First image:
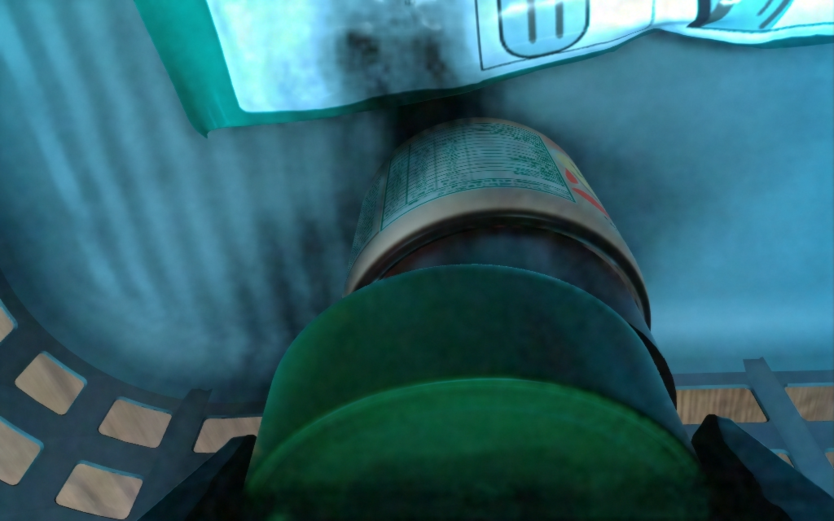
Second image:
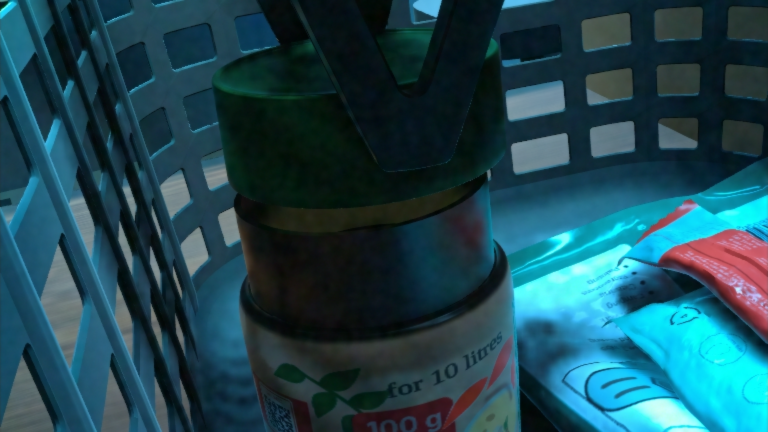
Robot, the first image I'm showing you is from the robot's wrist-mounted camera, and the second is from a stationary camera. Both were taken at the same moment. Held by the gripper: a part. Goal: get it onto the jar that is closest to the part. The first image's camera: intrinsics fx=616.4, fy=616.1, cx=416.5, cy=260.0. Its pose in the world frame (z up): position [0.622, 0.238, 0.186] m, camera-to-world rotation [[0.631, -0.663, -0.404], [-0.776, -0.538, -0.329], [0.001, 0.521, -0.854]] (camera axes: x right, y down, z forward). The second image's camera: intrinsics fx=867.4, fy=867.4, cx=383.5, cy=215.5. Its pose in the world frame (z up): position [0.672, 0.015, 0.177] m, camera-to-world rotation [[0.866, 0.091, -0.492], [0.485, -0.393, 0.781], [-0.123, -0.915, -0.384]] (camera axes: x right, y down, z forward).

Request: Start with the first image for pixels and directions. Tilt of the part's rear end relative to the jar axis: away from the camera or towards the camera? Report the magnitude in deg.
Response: 1° towards
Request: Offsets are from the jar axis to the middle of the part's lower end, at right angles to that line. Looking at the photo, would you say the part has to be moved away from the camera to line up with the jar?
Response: Yes
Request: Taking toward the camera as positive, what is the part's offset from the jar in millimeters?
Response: 4.5 mm
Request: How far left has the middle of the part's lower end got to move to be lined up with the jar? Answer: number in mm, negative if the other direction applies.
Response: -7.9
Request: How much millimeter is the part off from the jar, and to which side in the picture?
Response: 7.9 mm to the left
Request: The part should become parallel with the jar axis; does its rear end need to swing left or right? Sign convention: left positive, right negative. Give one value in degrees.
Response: 0
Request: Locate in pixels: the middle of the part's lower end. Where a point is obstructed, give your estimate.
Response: (463, 430)
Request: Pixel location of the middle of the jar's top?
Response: (508, 429)
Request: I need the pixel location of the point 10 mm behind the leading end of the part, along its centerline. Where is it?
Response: (466, 477)
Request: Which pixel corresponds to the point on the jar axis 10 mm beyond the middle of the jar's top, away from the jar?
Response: (516, 475)
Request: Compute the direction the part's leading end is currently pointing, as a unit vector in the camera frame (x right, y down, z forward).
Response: [0.00, -0.51, 0.86]
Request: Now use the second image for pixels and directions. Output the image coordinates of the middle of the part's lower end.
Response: (366, 155)
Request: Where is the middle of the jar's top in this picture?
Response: (360, 182)
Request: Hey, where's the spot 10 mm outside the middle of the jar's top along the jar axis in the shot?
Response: (354, 141)
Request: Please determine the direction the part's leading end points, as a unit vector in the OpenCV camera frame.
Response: [0.11, 0.92, 0.38]
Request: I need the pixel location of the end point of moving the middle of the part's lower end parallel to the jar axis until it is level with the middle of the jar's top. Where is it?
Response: (368, 168)
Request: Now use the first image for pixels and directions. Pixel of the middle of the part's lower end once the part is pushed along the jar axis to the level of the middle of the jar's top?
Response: (461, 416)
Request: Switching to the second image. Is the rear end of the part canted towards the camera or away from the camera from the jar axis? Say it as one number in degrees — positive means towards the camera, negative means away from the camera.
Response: 0
